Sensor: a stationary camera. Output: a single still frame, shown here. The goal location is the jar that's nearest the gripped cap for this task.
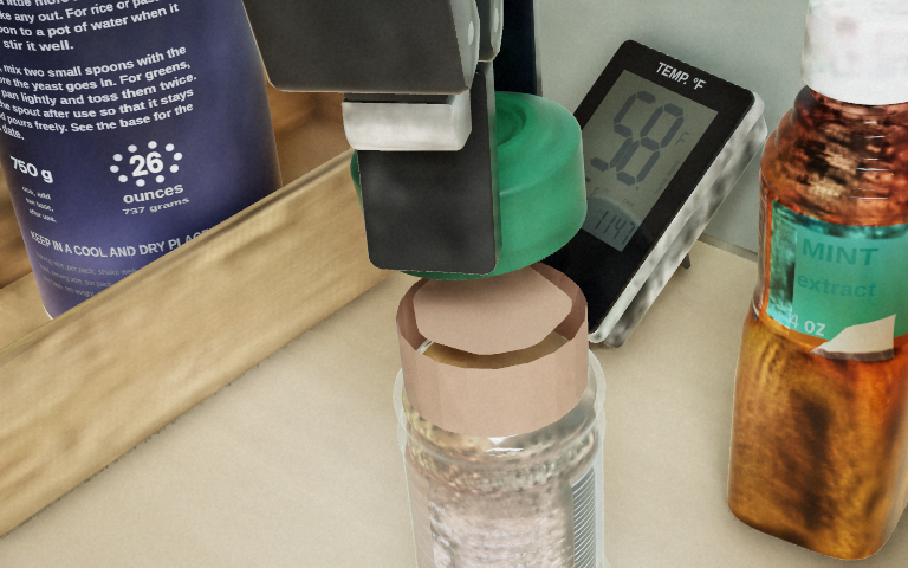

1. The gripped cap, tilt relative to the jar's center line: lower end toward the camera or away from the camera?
Toward

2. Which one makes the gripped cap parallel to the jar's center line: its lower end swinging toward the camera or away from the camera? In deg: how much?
Away, 2 degrees

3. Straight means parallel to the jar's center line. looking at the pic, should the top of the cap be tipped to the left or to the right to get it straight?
right

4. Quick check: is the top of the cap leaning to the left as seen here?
Yes.

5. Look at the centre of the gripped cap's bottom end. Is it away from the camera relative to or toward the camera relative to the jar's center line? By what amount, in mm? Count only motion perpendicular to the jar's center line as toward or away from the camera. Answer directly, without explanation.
Away, 6 mm

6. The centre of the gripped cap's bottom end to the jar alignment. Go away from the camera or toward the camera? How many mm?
Toward, 6 mm

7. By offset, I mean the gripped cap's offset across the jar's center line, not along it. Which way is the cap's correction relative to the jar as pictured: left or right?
Right

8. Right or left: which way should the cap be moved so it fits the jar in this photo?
right
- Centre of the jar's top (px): [489, 304]
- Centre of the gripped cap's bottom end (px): [477, 220]
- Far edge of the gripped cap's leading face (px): [474, 168]
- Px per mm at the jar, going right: 5.4

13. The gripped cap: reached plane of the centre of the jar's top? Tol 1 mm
No
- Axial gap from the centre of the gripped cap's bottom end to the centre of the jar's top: 15 mm
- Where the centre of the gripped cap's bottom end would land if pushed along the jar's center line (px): [482, 286]
